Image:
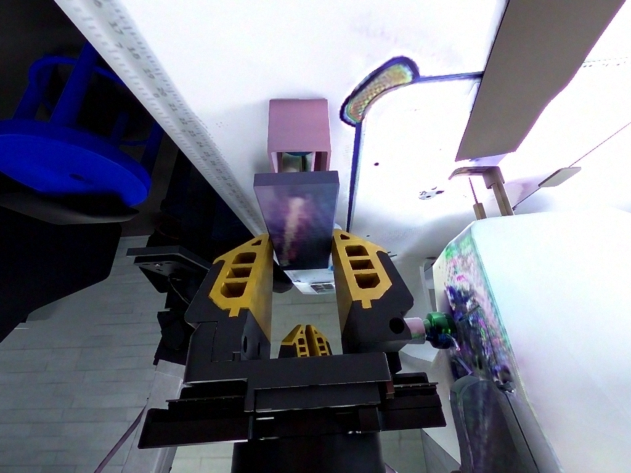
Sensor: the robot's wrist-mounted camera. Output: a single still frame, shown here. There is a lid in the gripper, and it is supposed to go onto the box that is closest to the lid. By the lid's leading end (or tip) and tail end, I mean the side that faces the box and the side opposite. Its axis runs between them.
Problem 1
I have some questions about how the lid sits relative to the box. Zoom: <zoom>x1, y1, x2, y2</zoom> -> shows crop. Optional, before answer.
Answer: <zoom>180, 50, 430, 300</zoom>
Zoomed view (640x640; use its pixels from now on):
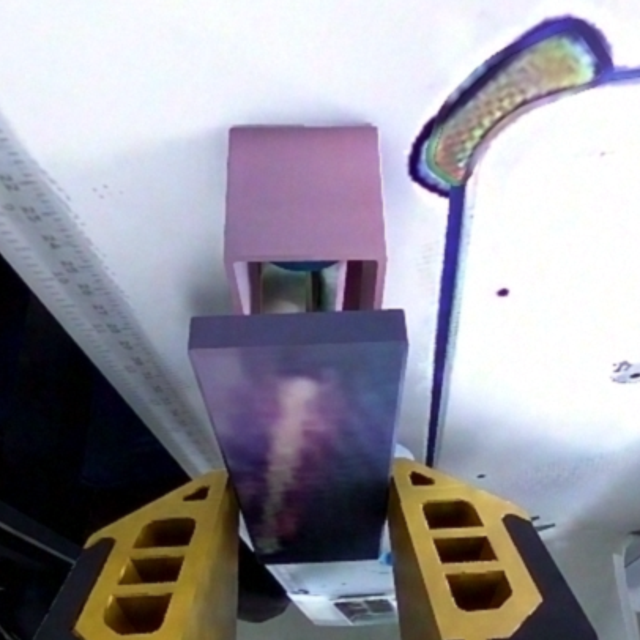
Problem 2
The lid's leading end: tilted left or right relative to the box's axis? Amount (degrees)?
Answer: 1° left
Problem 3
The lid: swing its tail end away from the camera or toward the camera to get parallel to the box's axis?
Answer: Away
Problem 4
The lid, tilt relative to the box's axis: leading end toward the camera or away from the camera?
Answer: Away
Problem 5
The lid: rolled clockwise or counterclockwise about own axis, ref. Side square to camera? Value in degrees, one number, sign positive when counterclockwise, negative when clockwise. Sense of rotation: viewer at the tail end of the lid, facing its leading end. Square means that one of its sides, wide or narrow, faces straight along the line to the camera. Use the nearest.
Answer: 2
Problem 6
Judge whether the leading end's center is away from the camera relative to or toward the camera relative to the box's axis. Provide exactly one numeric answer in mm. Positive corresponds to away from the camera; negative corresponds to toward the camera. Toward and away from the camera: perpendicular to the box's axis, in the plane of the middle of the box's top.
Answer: -10.2
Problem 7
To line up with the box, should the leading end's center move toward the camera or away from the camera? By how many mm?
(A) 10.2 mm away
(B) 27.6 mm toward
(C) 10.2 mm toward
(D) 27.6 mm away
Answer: A
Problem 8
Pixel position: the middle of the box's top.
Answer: (311, 375)
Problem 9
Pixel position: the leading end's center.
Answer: (311, 458)
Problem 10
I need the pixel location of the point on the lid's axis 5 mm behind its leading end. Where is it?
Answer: (311, 476)
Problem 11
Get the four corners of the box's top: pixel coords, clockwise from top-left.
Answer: (222, 256), (385, 254), (364, 446), (267, 448)
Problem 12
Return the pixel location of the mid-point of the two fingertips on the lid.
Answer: (312, 479)
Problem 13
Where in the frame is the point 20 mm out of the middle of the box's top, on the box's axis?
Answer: (312, 444)
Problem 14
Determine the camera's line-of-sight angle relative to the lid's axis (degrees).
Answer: 60
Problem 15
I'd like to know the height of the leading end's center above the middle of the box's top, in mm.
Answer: 28.3
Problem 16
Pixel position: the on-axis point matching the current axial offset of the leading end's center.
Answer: (313, 474)
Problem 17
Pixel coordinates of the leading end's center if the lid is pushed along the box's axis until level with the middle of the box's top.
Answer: (309, 354)
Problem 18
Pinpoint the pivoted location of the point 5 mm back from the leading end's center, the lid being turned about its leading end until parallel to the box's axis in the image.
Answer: (311, 477)
